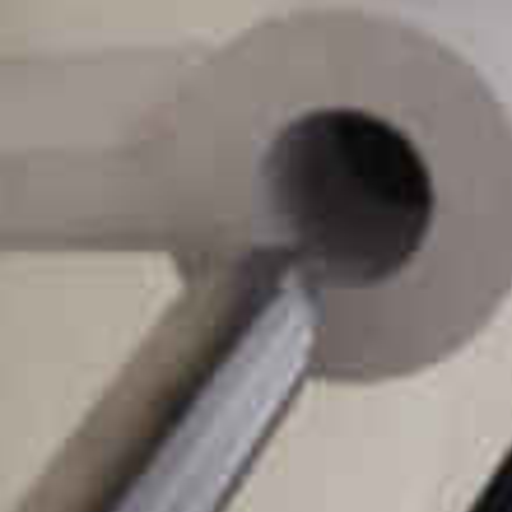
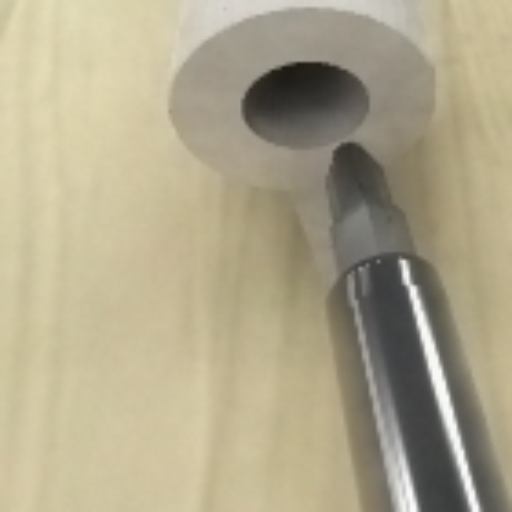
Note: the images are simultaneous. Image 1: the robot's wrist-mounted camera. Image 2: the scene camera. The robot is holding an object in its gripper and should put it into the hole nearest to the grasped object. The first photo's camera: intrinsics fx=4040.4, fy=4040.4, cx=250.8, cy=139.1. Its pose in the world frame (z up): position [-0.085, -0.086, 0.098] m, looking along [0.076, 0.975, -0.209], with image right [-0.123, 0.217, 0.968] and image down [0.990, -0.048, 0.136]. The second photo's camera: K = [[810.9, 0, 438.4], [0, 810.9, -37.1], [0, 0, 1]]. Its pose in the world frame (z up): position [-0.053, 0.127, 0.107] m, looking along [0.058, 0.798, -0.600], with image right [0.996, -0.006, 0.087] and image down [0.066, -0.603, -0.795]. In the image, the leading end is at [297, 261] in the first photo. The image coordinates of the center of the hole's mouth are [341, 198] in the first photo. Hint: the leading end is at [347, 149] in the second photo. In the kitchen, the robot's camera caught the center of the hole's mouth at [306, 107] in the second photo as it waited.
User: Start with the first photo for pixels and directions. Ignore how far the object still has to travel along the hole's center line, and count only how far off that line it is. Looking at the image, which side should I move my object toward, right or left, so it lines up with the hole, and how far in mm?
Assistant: Right, 2.2 mm
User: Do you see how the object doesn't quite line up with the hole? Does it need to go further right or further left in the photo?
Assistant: It needs to go further right.
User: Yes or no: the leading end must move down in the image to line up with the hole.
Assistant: no
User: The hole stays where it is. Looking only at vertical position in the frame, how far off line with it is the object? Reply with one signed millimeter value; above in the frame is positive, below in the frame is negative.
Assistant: -3.6 mm
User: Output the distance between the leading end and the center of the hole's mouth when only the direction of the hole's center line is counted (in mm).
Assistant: 4.0 mm
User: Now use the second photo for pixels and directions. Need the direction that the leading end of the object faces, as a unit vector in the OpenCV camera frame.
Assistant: [-0.28, -0.61, 0.74]
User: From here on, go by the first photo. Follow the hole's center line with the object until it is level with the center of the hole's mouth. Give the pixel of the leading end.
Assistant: [310, 248]
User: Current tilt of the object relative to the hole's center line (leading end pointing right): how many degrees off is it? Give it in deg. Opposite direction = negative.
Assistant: 1
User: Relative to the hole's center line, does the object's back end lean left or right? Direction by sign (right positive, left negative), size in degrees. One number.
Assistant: -1
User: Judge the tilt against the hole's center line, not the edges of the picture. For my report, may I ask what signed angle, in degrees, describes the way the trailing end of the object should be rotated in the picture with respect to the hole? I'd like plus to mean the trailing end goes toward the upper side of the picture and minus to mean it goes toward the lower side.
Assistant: +7°
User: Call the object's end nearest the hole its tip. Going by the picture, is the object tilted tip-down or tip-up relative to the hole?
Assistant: tip-up
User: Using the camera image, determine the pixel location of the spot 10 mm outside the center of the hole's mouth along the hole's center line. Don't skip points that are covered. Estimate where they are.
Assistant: [309, 229]
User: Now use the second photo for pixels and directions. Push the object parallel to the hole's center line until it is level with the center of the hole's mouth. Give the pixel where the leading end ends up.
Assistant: [345, 118]
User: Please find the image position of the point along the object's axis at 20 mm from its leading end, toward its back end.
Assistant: [396, 348]
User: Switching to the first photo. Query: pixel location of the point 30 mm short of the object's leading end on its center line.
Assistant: [176, 430]
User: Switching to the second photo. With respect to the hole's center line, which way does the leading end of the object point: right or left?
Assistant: left
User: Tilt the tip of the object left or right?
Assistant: Right
